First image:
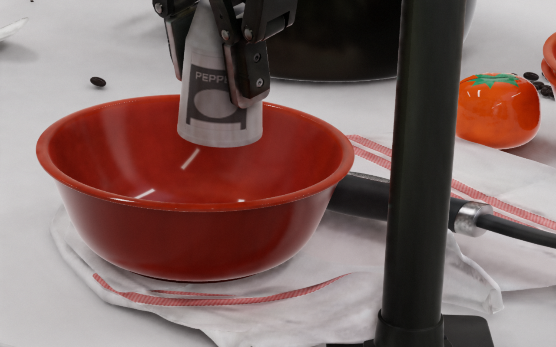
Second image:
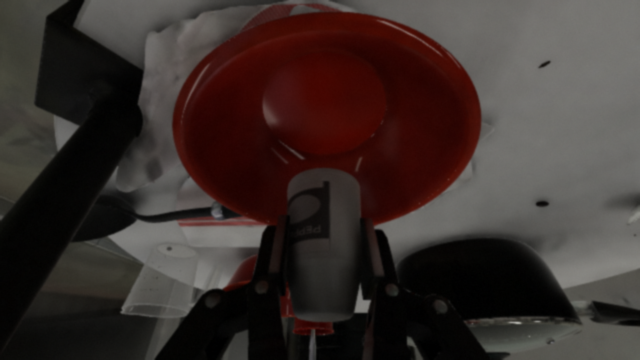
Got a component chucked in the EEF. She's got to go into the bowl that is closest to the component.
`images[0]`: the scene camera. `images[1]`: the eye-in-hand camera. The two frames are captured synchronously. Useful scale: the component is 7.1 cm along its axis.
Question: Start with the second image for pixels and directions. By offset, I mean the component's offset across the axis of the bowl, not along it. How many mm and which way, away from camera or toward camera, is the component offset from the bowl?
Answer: 15.3 mm away from the camera.
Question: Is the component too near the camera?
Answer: No
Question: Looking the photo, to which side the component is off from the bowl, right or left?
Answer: Left
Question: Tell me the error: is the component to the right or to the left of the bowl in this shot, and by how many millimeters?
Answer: To the left, 1.6 millimeters
